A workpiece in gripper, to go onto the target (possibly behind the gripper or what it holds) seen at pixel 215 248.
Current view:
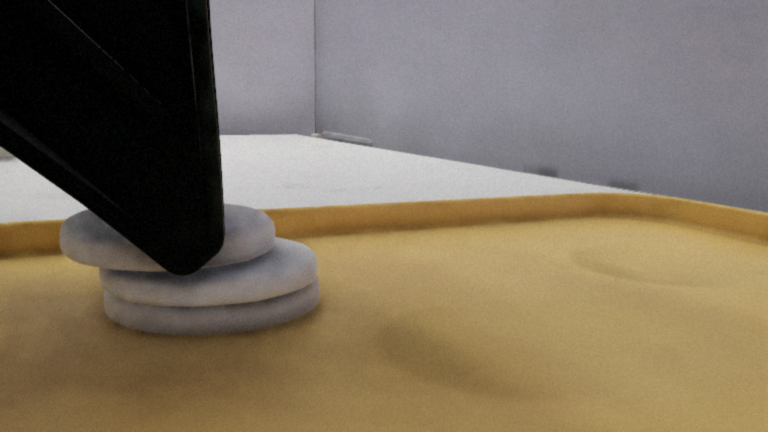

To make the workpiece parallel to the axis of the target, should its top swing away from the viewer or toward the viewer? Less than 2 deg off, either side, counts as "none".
none
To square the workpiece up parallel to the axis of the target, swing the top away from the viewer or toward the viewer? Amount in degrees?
Away, 1 deg
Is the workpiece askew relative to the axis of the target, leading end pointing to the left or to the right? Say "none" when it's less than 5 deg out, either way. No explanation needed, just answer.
none
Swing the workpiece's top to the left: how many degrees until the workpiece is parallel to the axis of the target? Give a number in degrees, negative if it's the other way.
1
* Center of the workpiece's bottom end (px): (172, 244)
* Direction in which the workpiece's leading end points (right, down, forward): [-0.05, 0.98, 0.19]
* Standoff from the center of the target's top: 1 mm
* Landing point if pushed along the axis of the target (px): (172, 249)
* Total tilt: 2 deg
